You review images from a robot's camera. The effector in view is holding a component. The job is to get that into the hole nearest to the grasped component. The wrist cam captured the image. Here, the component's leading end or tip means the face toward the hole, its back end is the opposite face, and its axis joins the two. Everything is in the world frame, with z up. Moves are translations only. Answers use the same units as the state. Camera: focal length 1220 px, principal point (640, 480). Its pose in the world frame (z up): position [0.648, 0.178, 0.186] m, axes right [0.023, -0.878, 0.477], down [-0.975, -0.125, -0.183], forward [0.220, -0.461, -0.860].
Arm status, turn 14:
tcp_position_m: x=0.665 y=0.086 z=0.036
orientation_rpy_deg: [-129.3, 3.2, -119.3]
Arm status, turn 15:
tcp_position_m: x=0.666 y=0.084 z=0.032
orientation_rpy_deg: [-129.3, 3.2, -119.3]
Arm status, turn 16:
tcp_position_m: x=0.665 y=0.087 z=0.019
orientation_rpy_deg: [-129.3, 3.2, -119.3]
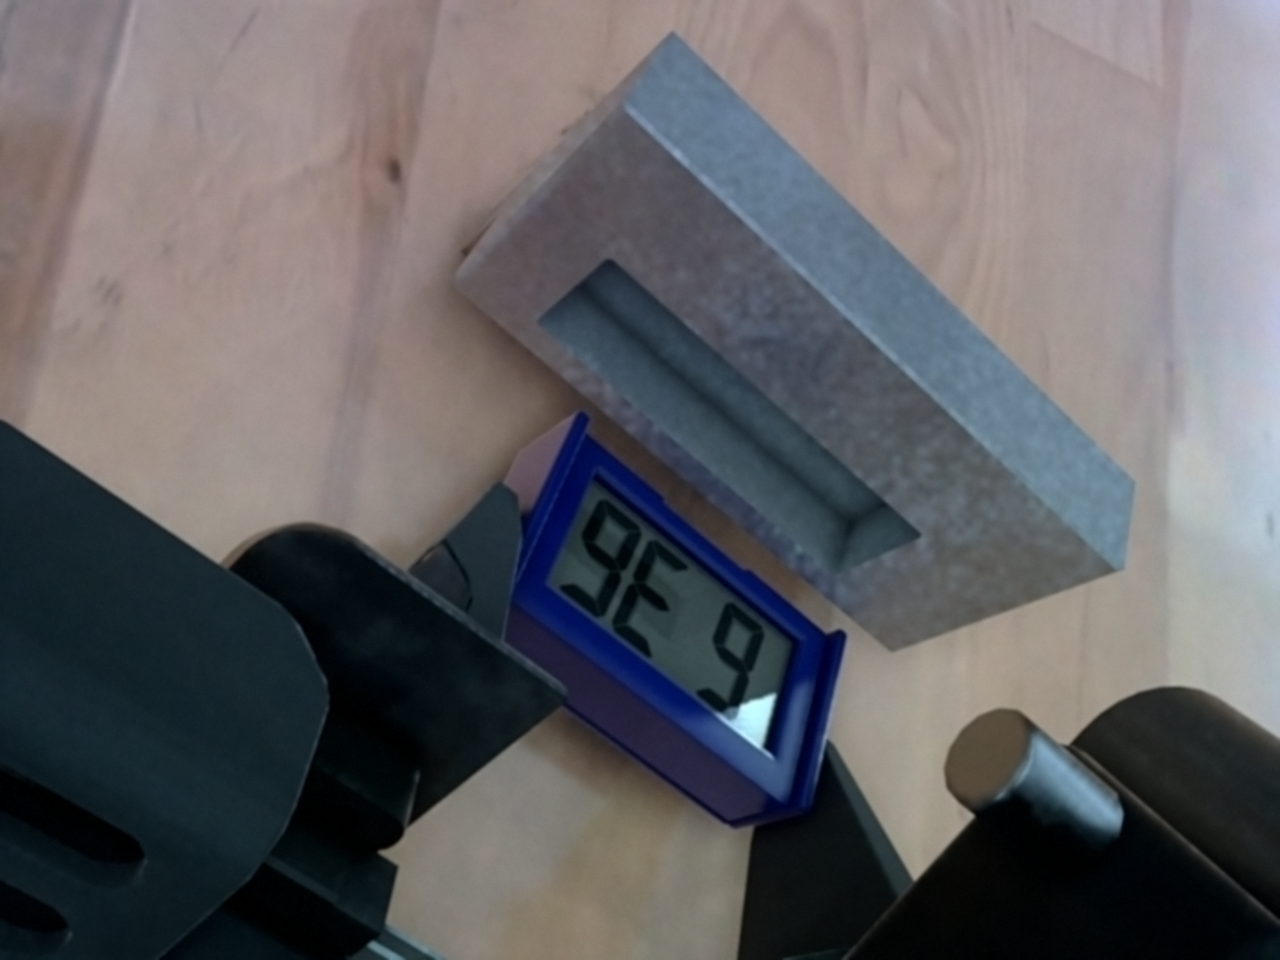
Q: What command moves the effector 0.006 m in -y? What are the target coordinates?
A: x=0.665 y=0.081 z=0.019
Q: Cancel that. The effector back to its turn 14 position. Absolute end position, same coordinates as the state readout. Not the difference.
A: x=0.665 y=0.086 z=0.036
